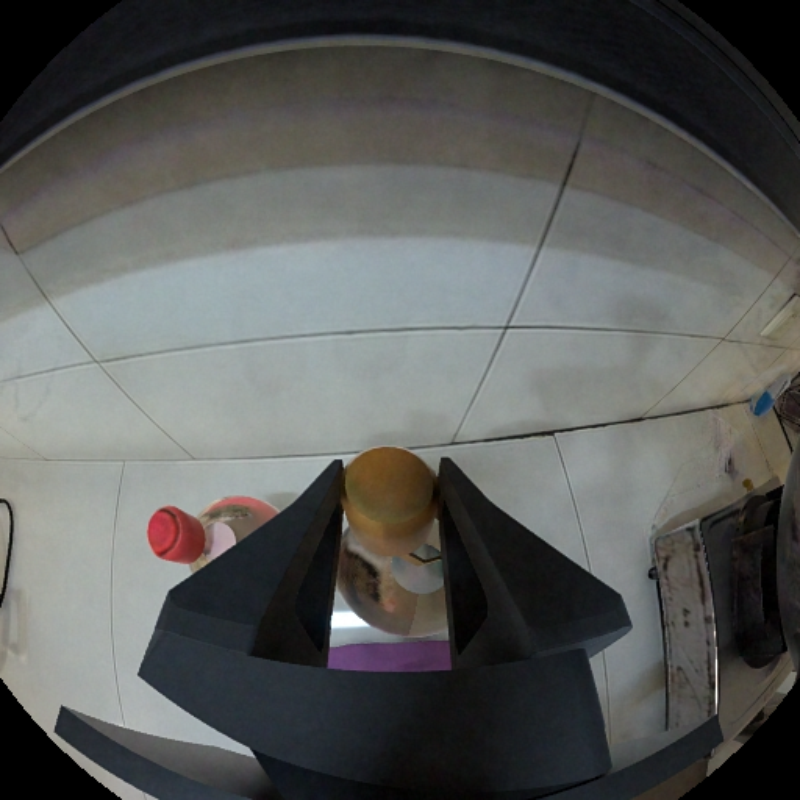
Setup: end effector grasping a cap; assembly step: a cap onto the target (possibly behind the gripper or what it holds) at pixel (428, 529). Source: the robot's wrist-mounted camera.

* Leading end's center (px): (390, 516)
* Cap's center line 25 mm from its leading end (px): (393, 488)
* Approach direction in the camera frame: [-0.07, 0.52, 0.85]
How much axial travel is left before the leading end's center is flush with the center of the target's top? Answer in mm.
Hard to tell when looking along the axis: probably 0 to 9 mm. A side view would settle it.
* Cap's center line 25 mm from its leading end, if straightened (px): (394, 502)
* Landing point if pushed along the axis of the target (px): (390, 518)
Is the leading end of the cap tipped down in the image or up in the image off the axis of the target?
Down
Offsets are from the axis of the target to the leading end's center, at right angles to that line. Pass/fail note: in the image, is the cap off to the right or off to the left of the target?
Off to the left
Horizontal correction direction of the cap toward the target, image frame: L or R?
R
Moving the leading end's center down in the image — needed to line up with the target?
Yes
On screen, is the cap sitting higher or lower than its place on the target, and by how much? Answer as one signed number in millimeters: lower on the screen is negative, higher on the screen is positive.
+4.4 mm
